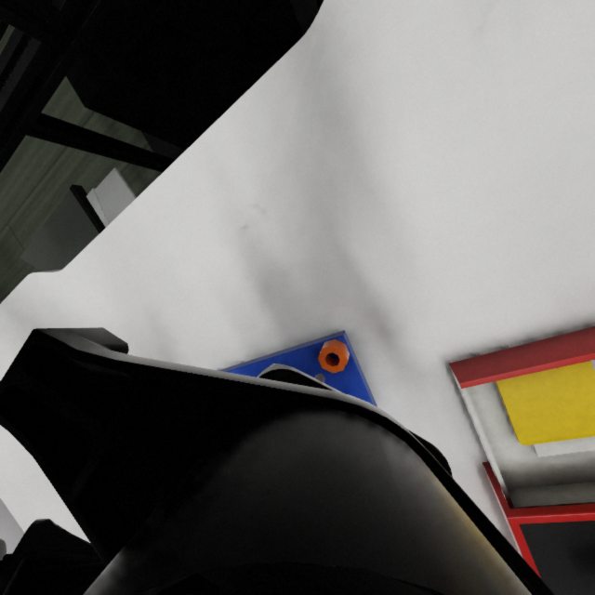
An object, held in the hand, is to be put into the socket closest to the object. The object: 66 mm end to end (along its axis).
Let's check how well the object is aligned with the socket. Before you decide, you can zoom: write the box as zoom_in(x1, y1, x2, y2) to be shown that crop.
zoom_in(270, 310, 370, 410)
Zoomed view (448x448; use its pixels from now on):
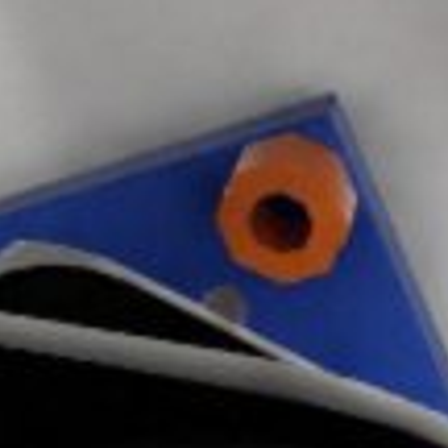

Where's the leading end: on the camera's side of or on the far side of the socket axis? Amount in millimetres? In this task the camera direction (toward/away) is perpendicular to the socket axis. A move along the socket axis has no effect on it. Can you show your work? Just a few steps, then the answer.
Leading end at (227, 294), socket at (280, 223)
Gap along the axis ≈ 10.8 mm
Pushed straight in, it lands at (241, 260)
Its miss has a component of 49.6 px away from the camera
Scale that way ≈ 5.53 px/mm
Offset = 49.6 / 5.53 = 9.0 mm
=> 9.0 mm to the far side
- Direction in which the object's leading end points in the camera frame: [0.24, -0.24, 0.94]
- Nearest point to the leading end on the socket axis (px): (268, 255)
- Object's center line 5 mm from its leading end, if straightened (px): (220, 311)
